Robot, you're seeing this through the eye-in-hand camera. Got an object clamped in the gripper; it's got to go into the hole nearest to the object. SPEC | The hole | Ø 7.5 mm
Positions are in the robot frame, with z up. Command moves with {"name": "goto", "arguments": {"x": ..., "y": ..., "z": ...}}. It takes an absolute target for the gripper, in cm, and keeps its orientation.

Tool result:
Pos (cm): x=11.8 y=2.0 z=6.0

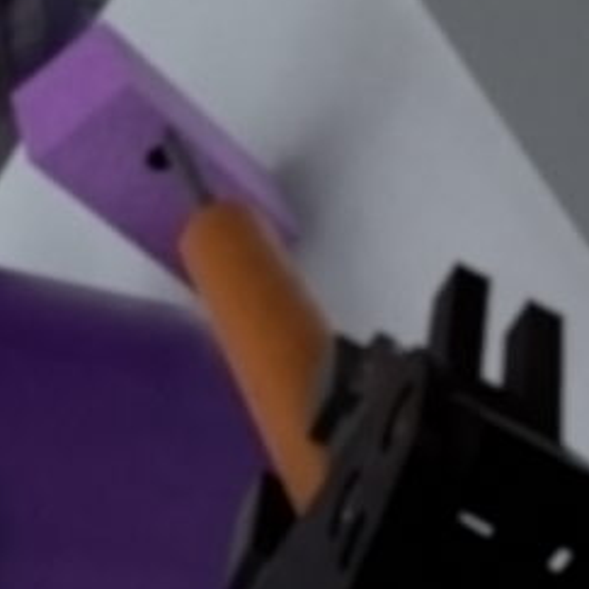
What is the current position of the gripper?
x=11.8 y=2.0 z=6.0
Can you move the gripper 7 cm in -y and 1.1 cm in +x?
{"name": "goto", "arguments": {"x": 12.9, "y": -5.0, "z": 6.0}}
